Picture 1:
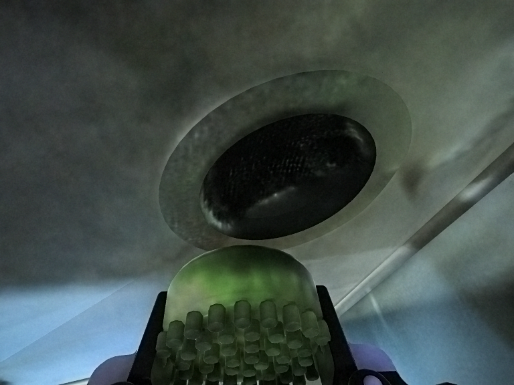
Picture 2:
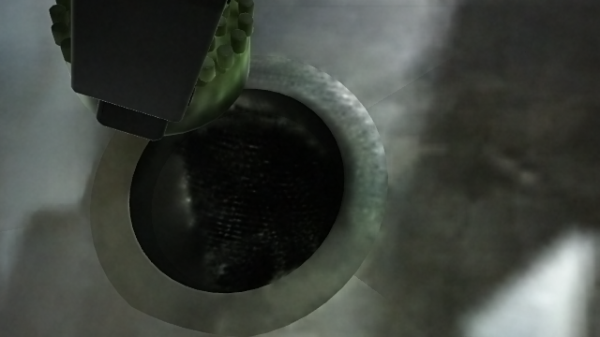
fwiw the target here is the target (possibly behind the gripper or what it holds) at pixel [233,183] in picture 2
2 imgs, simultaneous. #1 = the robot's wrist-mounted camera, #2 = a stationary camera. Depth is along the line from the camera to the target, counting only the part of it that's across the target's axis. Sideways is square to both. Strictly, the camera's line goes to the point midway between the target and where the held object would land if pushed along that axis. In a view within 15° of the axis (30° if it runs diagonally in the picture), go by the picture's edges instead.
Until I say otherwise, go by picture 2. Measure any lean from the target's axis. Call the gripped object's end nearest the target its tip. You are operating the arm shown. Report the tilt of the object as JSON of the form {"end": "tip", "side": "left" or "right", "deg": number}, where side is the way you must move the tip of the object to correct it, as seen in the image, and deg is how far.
{"end": "tip", "side": "right", "deg": 17}

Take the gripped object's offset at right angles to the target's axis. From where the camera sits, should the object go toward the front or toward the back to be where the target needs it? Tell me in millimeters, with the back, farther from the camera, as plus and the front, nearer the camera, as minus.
-37.6 mm
